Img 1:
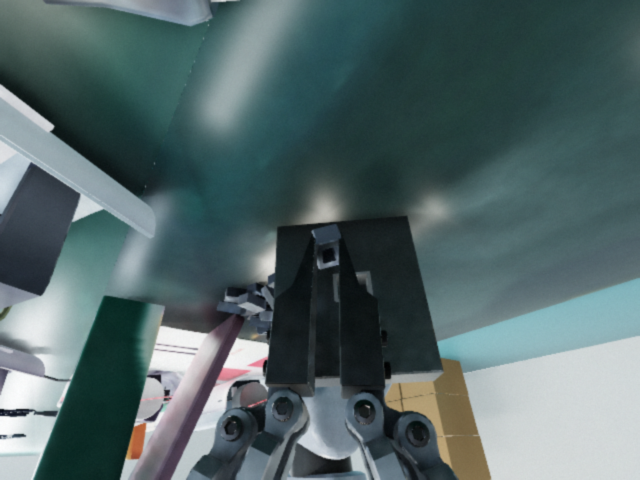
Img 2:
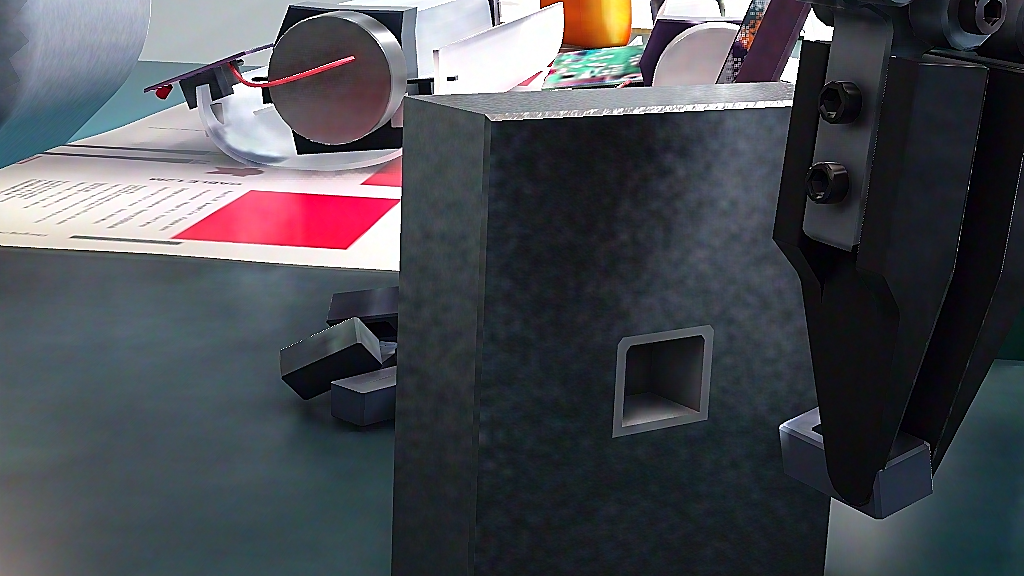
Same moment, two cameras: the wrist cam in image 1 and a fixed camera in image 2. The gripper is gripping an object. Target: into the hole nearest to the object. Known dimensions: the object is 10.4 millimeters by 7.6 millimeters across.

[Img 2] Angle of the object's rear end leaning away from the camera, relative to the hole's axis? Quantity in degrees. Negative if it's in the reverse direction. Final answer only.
-2

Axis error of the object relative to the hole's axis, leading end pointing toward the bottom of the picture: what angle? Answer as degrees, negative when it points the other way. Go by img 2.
-3

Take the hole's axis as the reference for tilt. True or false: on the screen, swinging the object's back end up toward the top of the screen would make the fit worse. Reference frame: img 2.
False

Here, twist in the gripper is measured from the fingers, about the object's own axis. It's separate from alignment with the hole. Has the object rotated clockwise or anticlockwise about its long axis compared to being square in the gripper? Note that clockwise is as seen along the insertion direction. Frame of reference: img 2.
Anticlockwise

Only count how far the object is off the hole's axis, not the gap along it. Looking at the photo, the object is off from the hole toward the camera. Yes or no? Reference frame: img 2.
No

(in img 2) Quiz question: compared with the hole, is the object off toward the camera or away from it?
Away from it

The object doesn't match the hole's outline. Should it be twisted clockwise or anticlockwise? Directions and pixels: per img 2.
clockwise

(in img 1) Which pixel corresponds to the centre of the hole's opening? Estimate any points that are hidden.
(352, 286)

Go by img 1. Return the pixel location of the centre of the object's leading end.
(328, 260)

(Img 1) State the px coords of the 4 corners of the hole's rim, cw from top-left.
(336, 276), (366, 273), (369, 297), (337, 299)

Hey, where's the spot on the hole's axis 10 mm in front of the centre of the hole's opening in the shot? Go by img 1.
(352, 277)

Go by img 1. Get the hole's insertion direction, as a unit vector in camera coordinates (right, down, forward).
[0.10, 0.55, 0.83]

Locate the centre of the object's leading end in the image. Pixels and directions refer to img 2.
(806, 434)

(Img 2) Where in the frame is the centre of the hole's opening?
(664, 380)

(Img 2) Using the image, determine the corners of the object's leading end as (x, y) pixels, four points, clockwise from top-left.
(776, 424), (831, 398), (836, 445), (781, 471)

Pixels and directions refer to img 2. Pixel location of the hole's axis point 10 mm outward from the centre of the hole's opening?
(709, 398)

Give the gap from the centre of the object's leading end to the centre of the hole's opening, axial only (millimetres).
20

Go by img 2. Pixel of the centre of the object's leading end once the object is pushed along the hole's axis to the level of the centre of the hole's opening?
(713, 398)

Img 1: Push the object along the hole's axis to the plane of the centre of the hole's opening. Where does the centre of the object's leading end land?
(331, 280)
